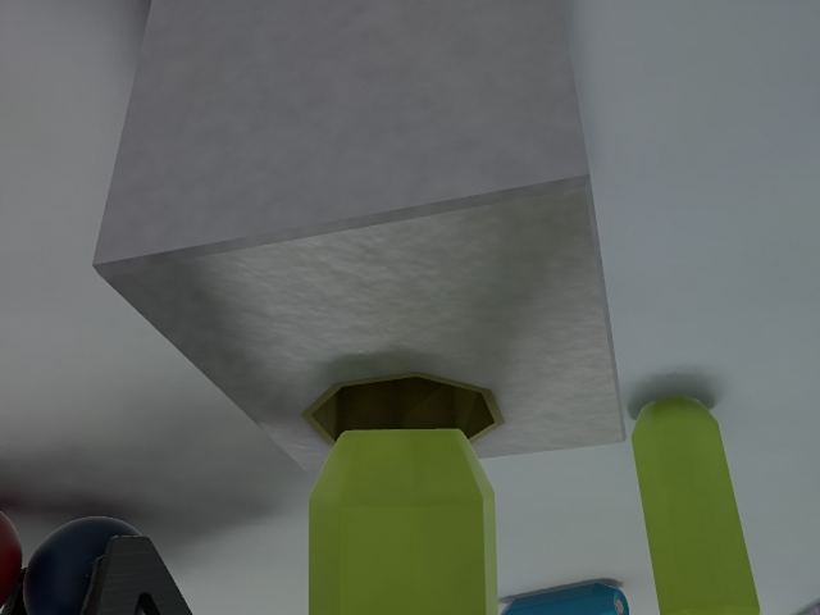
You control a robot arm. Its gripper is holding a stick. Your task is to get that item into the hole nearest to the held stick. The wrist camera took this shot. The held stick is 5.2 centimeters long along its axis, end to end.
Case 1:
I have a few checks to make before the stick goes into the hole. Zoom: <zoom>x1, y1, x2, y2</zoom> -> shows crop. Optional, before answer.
<zoom>220, 145, 690, 615</zoom>
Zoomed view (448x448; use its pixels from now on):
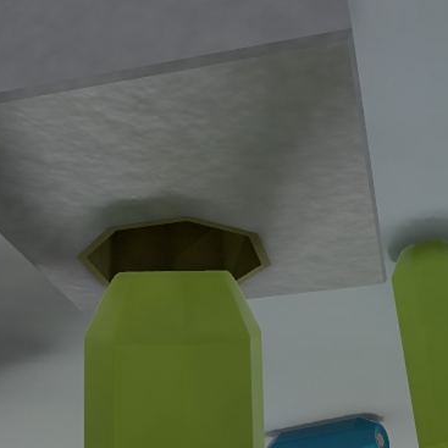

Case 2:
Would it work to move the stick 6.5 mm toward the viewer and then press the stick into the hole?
Not yet. That move goes the wrong way. Swing the stick's back end 24 deg toward the viewer, pivoting on its leading end. Move the stick 6.5 mm away from the viewer. Then guide it straight in.
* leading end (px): [173, 271]
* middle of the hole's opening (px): [175, 261]
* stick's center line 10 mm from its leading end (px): [174, 362]
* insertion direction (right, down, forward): [-0.01, -0.85, 0.53]
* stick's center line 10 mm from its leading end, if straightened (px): [174, 358]
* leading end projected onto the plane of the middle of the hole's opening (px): [172, 237]
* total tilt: 24 deg
